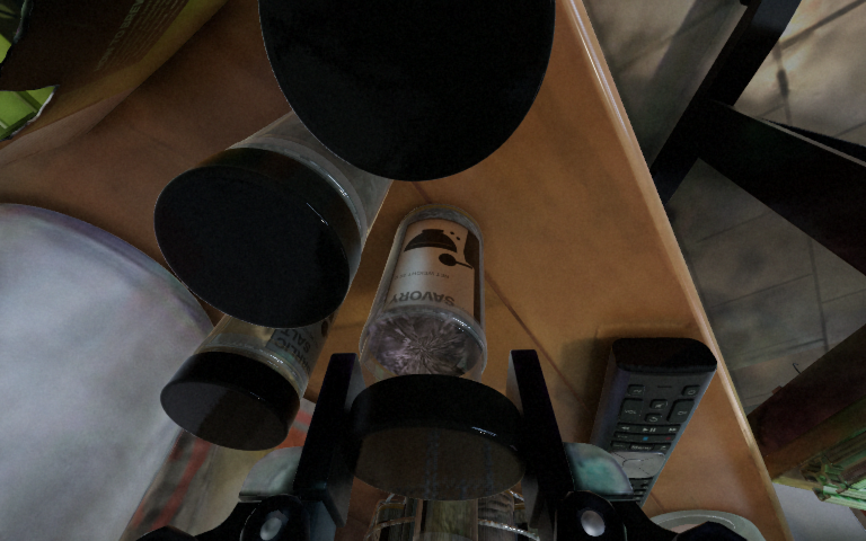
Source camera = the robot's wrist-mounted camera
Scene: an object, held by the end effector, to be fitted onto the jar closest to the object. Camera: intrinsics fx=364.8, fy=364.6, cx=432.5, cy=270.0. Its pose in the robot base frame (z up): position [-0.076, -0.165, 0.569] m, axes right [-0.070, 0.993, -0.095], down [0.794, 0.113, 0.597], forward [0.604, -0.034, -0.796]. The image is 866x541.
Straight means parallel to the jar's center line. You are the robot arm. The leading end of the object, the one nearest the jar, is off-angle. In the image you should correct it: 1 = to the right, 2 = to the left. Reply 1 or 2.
1
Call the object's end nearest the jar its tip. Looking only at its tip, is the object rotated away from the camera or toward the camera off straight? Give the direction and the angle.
Toward the camera, 4°
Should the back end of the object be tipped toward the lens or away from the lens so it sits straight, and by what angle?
Toward the lens, 4°
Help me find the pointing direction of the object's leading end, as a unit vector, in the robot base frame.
[-0.06, -0.03, -1.00]
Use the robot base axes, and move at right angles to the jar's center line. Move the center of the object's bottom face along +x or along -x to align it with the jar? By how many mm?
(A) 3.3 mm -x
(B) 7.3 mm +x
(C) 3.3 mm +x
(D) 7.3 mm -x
B
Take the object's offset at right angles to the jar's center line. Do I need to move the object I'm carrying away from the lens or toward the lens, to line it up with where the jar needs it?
I need to move it away from the lens.
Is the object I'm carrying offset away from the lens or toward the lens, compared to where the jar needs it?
It's offset toward the lens.
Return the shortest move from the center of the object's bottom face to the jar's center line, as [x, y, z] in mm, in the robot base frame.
[7.3, -6.3, 0.0]
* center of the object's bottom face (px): (435, 421)
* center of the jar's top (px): (421, 359)
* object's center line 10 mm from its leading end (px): (432, 460)
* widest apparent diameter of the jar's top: 130 px
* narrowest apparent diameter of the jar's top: 84 px
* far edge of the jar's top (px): (418, 397)
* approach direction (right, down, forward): [0.10, -0.60, 0.80]
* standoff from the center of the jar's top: 26.0 mm
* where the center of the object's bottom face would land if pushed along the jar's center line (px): (442, 347)
